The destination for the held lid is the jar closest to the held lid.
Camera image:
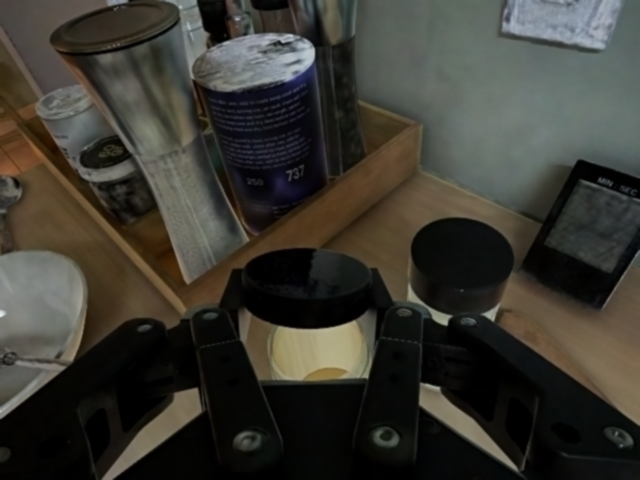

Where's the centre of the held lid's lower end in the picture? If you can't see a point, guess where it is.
[306, 296]

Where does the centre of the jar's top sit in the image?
[316, 339]

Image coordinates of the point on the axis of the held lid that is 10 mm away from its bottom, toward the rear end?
[307, 272]

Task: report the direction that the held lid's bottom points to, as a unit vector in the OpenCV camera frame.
[-0.04, 0.94, 0.33]

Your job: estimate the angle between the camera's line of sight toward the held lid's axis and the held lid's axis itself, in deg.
63 degrees

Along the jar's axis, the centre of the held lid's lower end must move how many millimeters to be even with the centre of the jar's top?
33.3 mm

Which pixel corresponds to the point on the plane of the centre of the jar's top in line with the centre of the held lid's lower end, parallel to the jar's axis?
[316, 339]

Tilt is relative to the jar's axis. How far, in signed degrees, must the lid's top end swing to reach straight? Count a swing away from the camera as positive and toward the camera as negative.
-26°
